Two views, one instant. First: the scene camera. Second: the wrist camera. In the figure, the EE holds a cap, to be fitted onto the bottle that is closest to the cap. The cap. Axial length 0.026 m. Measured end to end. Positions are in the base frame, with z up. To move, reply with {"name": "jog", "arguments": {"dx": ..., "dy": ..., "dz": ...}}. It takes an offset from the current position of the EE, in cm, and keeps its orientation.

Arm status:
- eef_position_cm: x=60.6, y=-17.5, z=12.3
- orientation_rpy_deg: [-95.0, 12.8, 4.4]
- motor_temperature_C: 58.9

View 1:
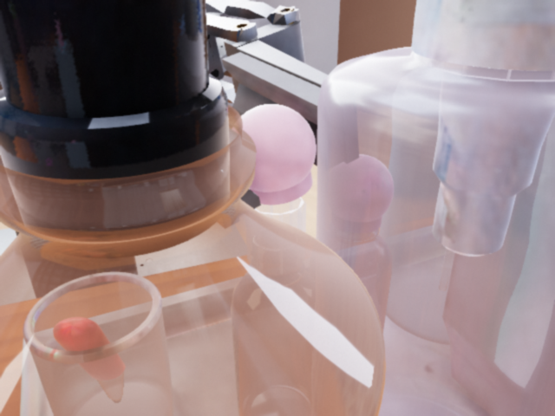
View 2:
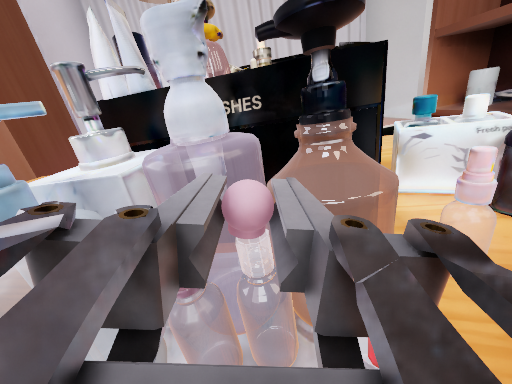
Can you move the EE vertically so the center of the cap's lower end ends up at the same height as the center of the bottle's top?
{"name": "jog", "arguments": {"dx": 0.0, "dy": 0.0, "dz": -0.4}}

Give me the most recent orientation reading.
[-95.0, 12.8, 4.4]

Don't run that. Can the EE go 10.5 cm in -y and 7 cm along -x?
{"name": "jog", "arguments": {"dx": -7.0, "dy": -10.5, "dz": 0.0}}
